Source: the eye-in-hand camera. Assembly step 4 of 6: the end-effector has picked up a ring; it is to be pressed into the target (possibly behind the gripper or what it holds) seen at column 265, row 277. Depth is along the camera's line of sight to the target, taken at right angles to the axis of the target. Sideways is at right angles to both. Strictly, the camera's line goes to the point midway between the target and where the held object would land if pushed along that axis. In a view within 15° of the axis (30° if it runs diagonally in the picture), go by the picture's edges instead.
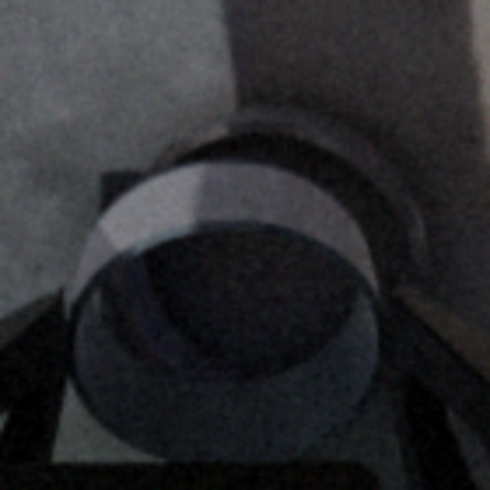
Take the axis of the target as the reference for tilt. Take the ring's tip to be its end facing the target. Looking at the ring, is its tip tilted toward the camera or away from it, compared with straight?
toward

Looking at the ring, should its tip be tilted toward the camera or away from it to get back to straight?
away

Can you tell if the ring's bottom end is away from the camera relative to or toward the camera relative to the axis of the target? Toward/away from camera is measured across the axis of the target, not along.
Toward

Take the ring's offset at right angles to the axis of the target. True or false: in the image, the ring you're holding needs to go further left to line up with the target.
False

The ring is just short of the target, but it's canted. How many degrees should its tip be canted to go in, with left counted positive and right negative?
-16°

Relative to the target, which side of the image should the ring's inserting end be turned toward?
Right
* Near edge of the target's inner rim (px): [318, 143]
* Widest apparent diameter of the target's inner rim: 300 px
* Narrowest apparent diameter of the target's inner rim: 276 px
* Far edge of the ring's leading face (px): [179, 384]
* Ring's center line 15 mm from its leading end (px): [227, 335]
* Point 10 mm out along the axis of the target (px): [259, 297]
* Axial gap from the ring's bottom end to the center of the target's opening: 16.6 mm
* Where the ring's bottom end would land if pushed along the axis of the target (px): [239, 250]
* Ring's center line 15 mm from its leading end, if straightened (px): [210, 315]
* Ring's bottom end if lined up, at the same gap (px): [254, 311]
